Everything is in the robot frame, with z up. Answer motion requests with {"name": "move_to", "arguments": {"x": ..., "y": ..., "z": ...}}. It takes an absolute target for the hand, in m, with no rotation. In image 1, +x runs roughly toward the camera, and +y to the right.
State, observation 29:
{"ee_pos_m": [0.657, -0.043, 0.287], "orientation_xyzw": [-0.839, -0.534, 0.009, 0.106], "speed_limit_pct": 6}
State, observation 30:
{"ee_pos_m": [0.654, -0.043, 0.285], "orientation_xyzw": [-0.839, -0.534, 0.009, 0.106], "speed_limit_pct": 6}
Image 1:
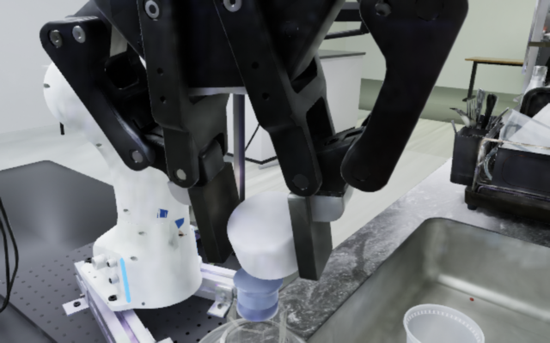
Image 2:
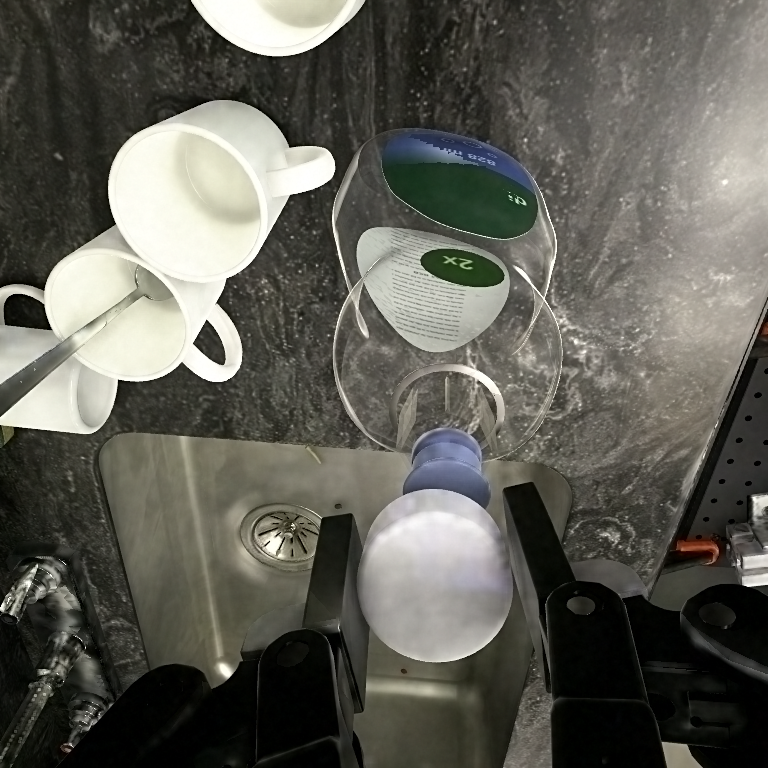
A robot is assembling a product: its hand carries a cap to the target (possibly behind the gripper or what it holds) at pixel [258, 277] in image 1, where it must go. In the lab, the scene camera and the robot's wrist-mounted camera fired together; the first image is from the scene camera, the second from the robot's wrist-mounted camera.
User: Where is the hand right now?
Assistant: [0.654, -0.043, 0.285]
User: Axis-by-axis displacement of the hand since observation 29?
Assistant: [-0.003, 0.000, -0.002]
